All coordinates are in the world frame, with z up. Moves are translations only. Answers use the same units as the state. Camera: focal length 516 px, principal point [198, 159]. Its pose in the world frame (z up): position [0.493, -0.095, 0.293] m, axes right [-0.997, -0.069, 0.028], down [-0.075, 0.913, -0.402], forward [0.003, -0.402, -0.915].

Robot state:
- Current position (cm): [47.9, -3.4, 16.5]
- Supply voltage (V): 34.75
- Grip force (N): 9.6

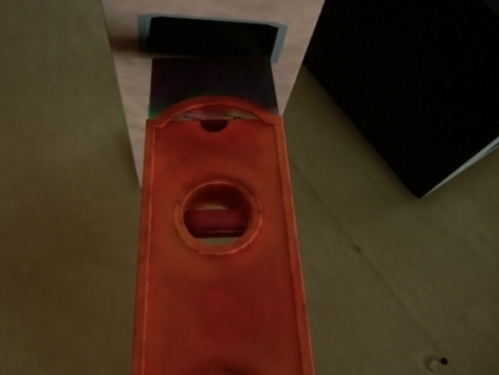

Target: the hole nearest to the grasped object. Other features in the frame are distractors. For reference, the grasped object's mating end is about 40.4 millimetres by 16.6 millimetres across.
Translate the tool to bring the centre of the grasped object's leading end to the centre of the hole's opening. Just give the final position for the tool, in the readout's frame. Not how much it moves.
[48.0, -3.9, 17.1]
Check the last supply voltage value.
34.75 V
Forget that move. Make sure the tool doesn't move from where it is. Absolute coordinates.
[47.9, -3.4, 16.5]
